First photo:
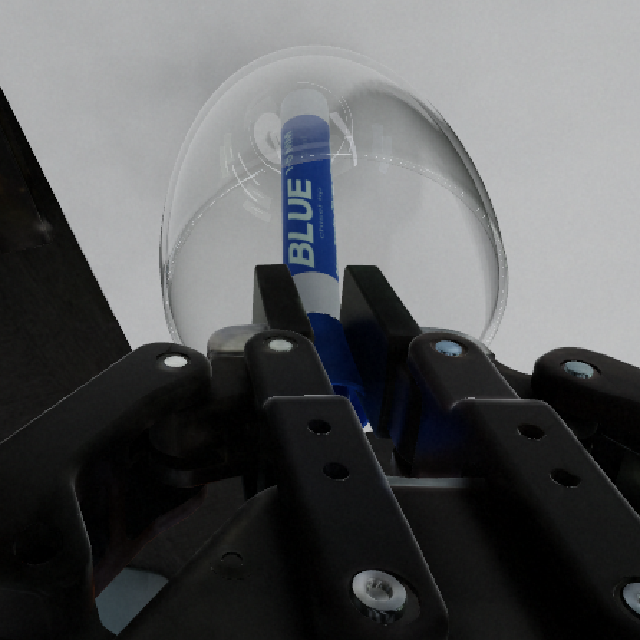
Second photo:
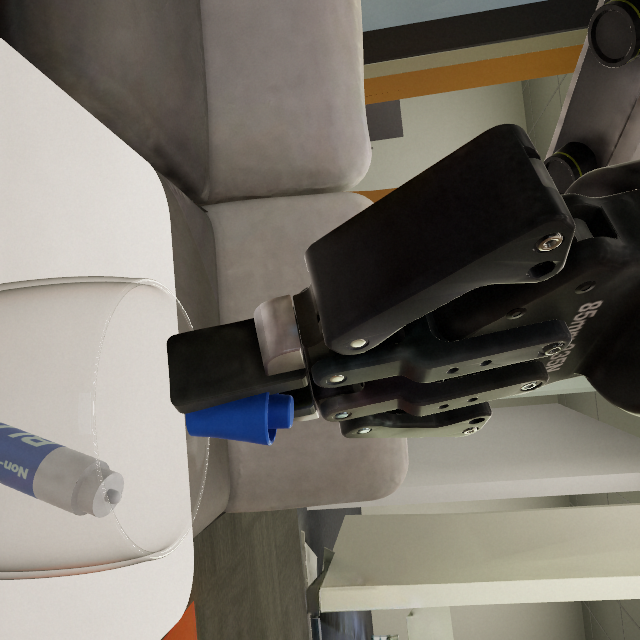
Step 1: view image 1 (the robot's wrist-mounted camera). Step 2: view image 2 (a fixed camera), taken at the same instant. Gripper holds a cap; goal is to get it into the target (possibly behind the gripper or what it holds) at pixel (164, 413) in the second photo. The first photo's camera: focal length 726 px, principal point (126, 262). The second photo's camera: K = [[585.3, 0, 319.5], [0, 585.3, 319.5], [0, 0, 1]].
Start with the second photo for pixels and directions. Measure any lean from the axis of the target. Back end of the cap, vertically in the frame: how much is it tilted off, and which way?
6°, down
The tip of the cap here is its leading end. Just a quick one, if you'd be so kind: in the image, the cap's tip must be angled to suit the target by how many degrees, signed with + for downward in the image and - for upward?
+6°
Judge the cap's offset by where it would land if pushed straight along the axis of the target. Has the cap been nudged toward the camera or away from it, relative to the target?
Toward it
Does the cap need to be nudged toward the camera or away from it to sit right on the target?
Away from it
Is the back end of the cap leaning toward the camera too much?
No
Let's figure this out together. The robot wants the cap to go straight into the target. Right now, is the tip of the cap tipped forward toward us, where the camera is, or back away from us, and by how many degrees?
Forward toward us, 3 degrees.
